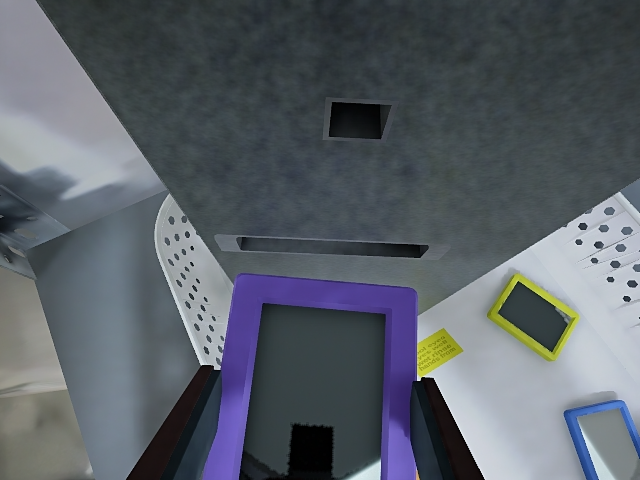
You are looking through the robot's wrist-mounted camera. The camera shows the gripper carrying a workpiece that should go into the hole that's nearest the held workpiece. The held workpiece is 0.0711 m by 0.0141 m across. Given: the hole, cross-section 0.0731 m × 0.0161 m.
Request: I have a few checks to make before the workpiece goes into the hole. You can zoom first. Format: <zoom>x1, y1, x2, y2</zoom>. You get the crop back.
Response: <zoom>160, 120, 520, 480</zoom>
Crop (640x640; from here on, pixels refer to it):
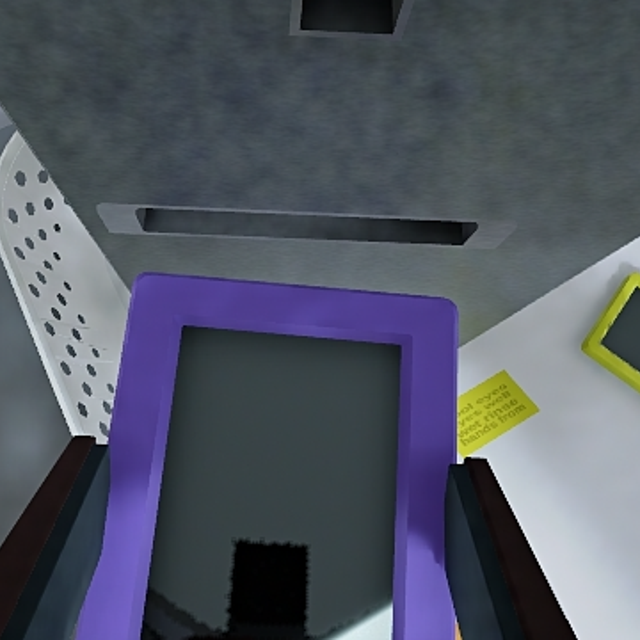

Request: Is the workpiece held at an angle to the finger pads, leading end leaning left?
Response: no

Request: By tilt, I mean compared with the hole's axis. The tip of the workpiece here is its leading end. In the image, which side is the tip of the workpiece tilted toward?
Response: Right

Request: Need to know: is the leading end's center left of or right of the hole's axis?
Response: left

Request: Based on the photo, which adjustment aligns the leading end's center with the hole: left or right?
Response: right

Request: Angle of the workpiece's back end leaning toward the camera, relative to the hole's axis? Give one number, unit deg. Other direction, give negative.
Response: -1

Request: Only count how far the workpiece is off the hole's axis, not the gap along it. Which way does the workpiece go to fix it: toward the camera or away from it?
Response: Toward the camera, 8.5 mm.

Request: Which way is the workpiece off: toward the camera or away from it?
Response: Away from the camera, 8.5 mm.

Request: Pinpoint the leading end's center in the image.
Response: (295, 288)

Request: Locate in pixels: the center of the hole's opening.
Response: (306, 227)

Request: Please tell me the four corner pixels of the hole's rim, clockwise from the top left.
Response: (132, 207), (483, 222), (462, 245), (143, 232)

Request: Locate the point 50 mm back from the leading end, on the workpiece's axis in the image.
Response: (274, 530)

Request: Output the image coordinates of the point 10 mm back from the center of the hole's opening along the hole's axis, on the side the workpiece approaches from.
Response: (305, 271)

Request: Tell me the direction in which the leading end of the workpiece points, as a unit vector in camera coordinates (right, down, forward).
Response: [0.09, -0.94, 0.33]

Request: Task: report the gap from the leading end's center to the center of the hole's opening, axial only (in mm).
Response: 11.6 mm

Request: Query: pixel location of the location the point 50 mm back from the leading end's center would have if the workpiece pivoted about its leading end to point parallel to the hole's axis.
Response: (288, 532)
